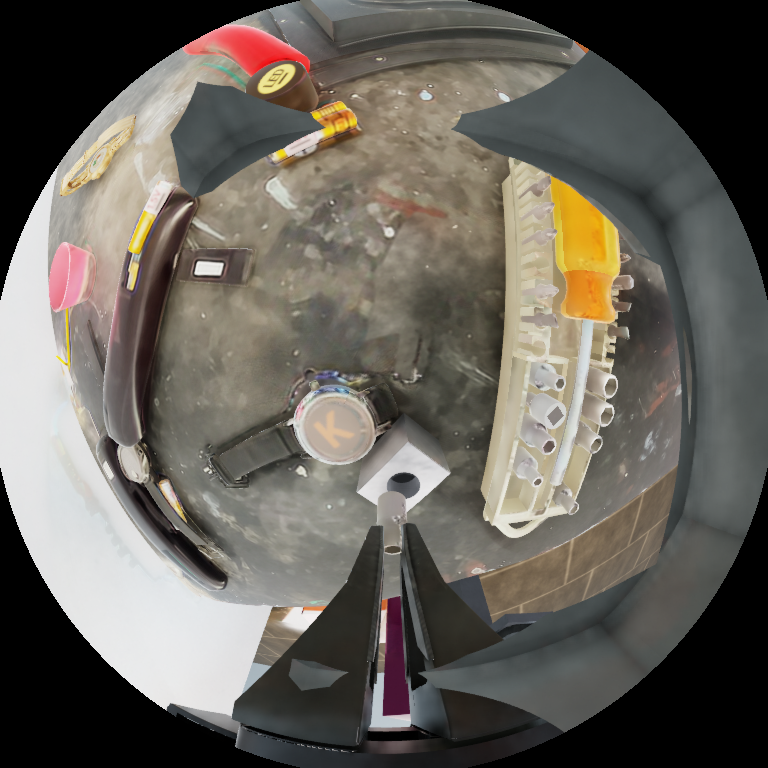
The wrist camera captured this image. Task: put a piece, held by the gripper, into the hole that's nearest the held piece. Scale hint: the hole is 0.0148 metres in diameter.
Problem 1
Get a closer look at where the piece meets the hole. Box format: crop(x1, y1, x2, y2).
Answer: crop(320, 440, 460, 580)
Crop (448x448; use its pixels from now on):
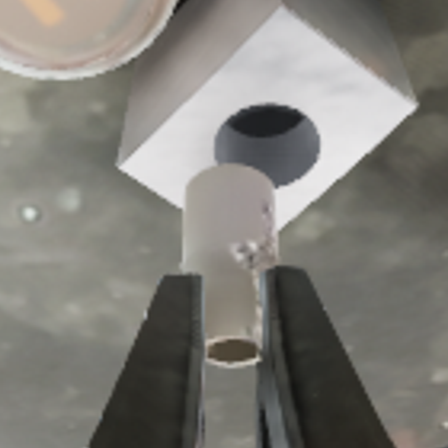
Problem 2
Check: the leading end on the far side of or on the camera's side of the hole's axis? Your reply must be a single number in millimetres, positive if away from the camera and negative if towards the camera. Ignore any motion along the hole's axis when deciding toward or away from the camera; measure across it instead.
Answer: 3.0
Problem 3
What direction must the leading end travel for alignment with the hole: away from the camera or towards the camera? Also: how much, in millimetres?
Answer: towards, 3.0 mm
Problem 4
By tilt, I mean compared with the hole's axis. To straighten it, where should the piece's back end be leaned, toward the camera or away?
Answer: It should be leaned toward the camera.
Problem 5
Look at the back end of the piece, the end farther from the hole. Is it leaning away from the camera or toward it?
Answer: Away
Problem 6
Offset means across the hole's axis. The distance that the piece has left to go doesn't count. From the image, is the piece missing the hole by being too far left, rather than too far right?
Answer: Yes
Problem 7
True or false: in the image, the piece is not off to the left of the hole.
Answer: False
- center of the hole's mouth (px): (267, 147)
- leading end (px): (229, 190)
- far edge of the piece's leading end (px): (231, 217)
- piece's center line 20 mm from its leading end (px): (231, 316)
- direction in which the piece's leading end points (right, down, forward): [0.01, -0.44, 0.90]
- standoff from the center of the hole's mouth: 5.4 mm
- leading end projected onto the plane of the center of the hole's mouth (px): (229, 167)
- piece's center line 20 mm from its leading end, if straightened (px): (229, 294)
